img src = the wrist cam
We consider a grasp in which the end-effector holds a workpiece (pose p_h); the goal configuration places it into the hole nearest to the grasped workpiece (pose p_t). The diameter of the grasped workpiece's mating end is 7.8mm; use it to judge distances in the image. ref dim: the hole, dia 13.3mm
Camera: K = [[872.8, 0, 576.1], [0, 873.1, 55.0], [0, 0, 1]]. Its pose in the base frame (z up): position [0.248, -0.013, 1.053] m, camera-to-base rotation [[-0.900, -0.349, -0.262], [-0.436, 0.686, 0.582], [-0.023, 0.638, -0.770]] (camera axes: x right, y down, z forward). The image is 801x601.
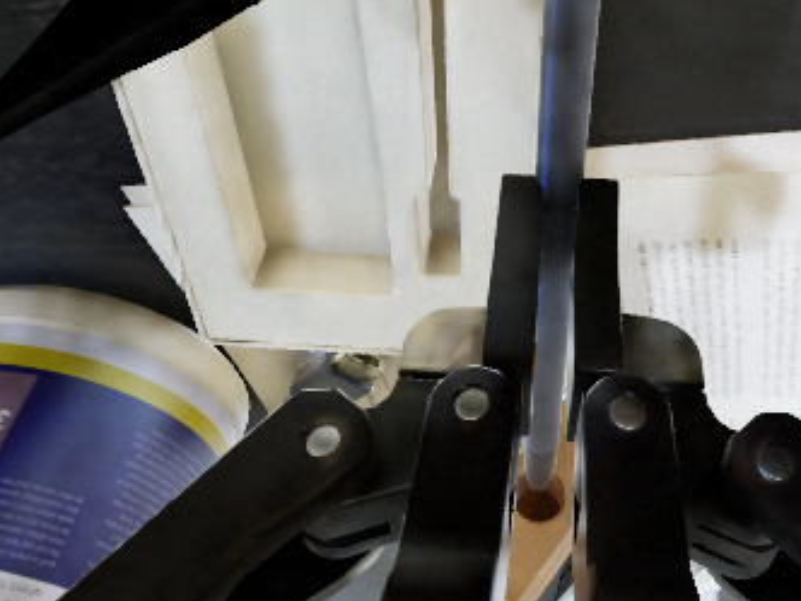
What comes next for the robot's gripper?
It's lined up and straight, so guide it straight in.

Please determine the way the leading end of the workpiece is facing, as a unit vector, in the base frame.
[-0.38, 0.92, 0.02]

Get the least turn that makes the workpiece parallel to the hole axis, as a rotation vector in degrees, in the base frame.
[-1, 0, 0]

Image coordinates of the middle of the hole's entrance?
(539, 494)

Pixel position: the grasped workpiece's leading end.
(538, 482)

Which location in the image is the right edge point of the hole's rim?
(565, 497)

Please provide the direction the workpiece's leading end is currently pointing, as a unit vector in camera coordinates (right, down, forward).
[-0.06, 0.78, 0.62]

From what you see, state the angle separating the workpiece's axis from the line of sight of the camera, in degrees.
25°

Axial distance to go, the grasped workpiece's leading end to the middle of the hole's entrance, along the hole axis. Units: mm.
3.2 mm

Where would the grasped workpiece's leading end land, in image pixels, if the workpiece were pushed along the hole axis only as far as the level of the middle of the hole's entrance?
(538, 488)

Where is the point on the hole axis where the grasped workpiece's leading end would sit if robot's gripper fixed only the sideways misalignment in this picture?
(539, 489)
